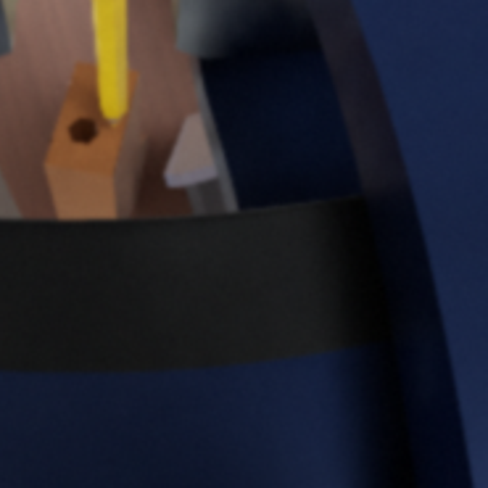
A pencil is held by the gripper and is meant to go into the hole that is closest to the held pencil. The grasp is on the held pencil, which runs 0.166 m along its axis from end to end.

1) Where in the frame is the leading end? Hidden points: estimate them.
[114, 124]
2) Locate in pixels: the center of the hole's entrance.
[83, 130]
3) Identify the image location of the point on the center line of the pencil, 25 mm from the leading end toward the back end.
[113, 87]
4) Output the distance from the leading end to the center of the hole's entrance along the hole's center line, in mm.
2.1
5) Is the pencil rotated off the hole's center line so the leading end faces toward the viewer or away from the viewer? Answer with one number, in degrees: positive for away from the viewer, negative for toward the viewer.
4
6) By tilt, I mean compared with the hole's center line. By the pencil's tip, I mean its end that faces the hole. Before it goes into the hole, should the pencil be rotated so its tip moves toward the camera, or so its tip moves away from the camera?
It should be rotated so its tip moves toward the camera.
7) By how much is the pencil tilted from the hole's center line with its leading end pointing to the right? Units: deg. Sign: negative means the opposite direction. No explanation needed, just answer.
0
